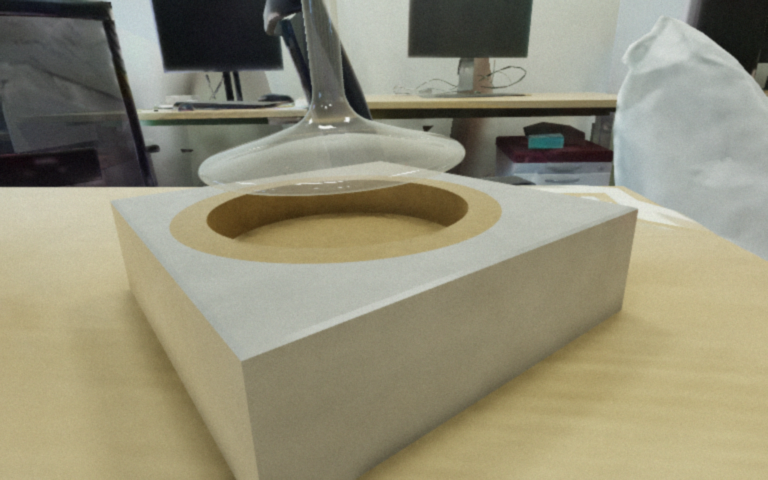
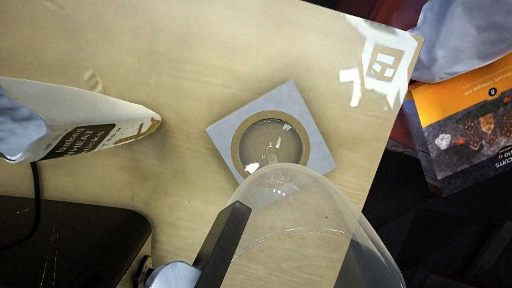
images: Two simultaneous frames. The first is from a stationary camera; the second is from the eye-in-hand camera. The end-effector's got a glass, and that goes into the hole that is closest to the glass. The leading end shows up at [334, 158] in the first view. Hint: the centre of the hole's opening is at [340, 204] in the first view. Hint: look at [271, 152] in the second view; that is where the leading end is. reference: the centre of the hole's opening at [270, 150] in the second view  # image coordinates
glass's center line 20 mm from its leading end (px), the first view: [328, 91]
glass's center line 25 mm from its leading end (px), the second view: [272, 159]
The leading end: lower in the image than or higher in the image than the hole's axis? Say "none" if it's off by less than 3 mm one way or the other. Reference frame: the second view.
none
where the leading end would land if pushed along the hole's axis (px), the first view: [337, 204]
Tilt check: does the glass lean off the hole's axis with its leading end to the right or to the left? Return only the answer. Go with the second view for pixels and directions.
right
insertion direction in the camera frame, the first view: [0.02, 0.95, 0.33]
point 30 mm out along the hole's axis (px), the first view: [334, 107]
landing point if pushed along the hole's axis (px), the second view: [270, 149]
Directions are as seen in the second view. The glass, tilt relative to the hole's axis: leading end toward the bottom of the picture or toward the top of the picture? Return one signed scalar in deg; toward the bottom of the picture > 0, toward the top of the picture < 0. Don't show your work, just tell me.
-3
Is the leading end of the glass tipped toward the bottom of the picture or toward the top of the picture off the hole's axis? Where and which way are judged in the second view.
up
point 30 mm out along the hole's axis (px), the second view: [273, 156]
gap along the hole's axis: 14.6 mm
